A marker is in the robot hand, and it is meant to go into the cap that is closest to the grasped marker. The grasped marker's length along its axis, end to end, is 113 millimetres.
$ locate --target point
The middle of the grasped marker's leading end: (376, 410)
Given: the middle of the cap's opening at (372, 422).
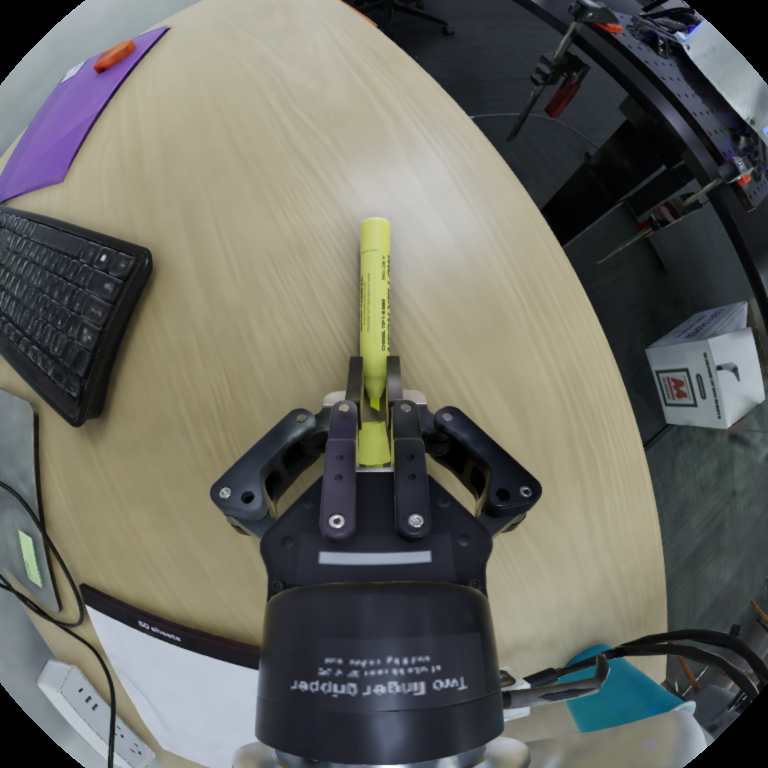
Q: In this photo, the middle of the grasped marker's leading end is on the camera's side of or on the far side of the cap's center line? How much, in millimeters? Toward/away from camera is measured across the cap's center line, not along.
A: Unclear from this view: somewhere between 15.0 mm to the camera's side and 12.0 mm to the far side. I'd look again from closer, or from another side.
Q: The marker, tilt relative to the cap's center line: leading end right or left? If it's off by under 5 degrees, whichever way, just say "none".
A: none
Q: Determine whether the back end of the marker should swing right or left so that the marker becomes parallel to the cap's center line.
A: Left
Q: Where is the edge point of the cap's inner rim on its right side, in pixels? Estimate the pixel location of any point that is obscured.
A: (383, 422)
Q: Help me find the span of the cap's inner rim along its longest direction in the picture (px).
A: 23 px
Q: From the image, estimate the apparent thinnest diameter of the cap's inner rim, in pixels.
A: 2 px
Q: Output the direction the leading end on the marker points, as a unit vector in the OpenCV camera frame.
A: [0.00, 1.00, 0.04]
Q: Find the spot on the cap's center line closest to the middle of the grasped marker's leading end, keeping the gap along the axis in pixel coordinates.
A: (371, 411)
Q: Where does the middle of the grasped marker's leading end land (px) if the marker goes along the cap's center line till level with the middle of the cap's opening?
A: (377, 422)
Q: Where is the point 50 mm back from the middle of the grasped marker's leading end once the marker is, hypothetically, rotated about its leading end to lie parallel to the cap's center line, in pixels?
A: (371, 324)
